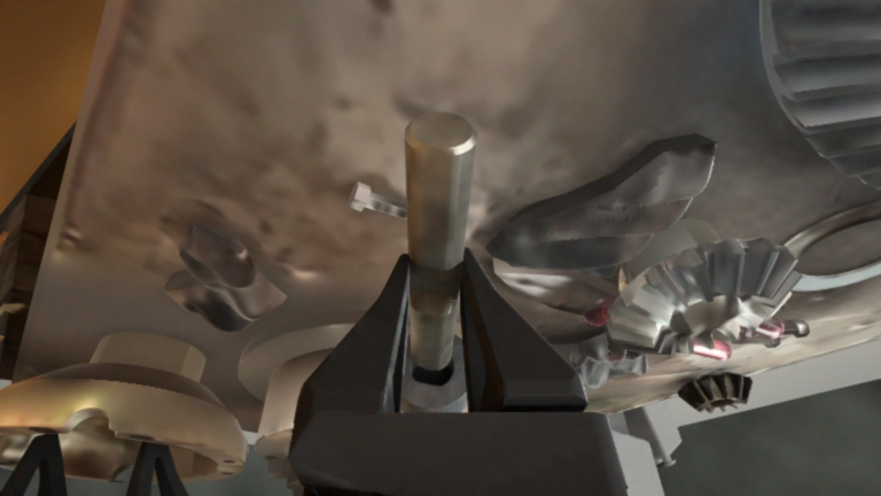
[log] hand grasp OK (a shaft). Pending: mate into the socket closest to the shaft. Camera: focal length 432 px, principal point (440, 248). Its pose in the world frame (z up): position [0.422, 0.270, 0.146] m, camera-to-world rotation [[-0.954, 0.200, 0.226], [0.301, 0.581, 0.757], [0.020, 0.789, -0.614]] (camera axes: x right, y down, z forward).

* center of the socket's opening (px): (432, 365)
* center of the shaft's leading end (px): (431, 354)
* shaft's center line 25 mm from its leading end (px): (432, 328)
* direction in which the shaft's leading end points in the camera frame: [-0.04, 0.65, 0.76]
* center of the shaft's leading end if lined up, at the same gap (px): (432, 357)
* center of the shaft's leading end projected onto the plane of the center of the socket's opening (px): (431, 362)

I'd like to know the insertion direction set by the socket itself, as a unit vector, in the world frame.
[0.31, 0.95, 0.00]

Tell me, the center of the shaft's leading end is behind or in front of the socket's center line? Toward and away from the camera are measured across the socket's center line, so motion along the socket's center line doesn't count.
behind

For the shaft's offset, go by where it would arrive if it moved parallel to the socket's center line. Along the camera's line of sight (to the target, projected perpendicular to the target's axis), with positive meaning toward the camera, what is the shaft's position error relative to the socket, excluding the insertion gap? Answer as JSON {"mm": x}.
{"mm": -1.8}

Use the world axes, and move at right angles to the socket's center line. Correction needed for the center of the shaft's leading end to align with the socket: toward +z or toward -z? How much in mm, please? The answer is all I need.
1.8 mm +z

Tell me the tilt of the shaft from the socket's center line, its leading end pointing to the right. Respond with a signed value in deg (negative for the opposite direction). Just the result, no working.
-1

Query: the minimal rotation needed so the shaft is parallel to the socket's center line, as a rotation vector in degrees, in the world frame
[-3, 1, 1]

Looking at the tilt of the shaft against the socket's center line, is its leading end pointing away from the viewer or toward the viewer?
toward

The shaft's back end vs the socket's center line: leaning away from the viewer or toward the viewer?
away

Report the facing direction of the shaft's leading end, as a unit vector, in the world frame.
[0.34, 0.94, 0.05]
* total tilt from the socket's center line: 3 deg
